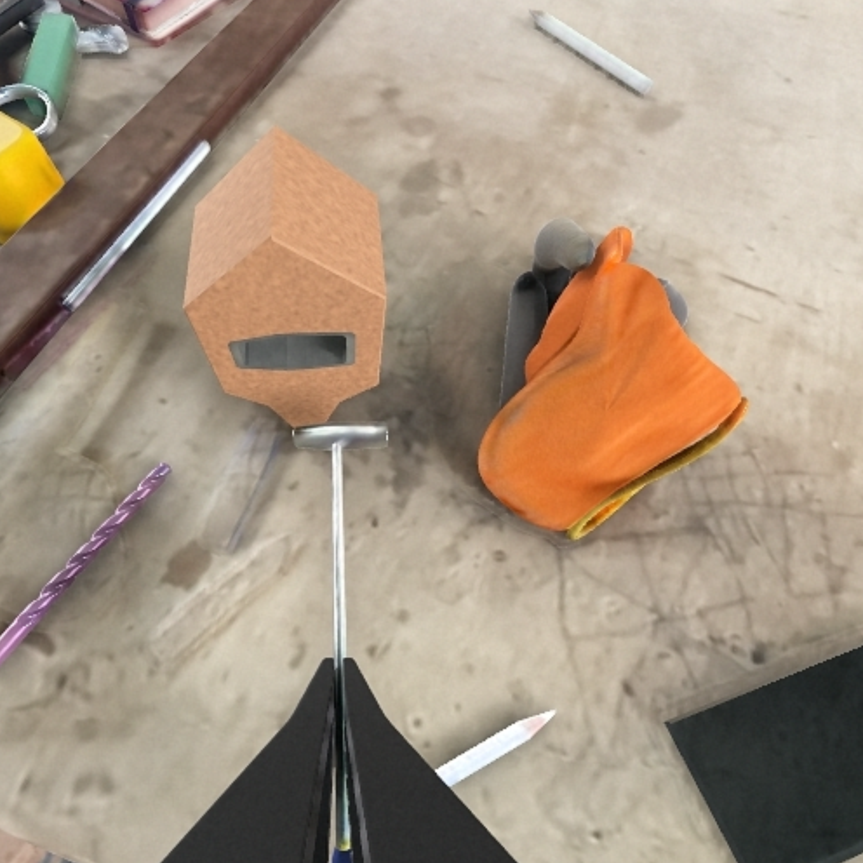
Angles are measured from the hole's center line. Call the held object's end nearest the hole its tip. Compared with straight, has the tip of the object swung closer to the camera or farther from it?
farther

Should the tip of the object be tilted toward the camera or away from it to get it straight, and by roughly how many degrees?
Toward the camera, 6°

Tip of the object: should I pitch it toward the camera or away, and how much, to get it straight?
Toward, 6°

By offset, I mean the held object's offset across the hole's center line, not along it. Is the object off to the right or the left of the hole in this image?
The right

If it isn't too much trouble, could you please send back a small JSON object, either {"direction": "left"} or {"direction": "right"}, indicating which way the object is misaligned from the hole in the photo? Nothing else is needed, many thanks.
{"direction": "right"}

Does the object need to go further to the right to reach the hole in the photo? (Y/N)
N

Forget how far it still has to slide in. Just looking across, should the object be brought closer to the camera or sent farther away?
closer
